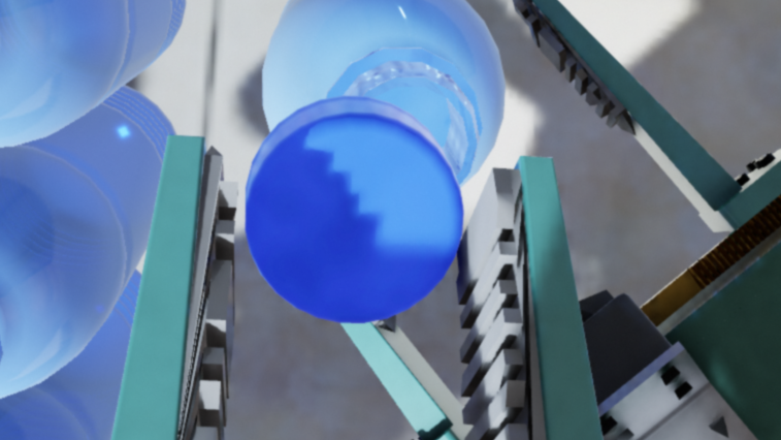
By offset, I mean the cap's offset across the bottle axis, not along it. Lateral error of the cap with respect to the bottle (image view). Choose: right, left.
Left
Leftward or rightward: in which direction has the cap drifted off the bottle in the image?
Leftward
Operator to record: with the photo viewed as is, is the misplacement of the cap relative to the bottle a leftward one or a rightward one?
Leftward
